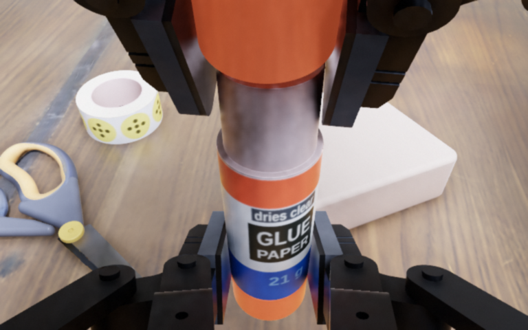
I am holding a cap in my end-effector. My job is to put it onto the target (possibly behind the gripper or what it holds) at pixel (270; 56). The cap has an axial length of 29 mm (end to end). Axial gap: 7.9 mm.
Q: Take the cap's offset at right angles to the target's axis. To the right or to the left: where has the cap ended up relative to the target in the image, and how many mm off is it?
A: To the left, 0.7 mm
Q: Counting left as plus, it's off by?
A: 0.7 mm
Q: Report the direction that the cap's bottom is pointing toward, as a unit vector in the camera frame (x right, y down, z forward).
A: [0.00, 0.53, 0.85]
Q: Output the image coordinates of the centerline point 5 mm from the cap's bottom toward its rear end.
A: (267, 11)
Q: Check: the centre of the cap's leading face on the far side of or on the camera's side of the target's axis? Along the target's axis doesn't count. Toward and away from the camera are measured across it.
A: Camera's side
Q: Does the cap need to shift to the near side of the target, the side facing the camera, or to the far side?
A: far
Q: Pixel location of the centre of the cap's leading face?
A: (267, 32)
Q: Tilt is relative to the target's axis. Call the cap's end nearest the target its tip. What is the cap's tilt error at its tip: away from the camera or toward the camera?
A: The tip is off by 12.4° away from the camera.
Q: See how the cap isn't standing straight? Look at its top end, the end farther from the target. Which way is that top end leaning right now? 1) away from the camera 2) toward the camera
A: 2
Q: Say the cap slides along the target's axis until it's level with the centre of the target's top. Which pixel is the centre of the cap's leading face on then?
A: (267, 67)
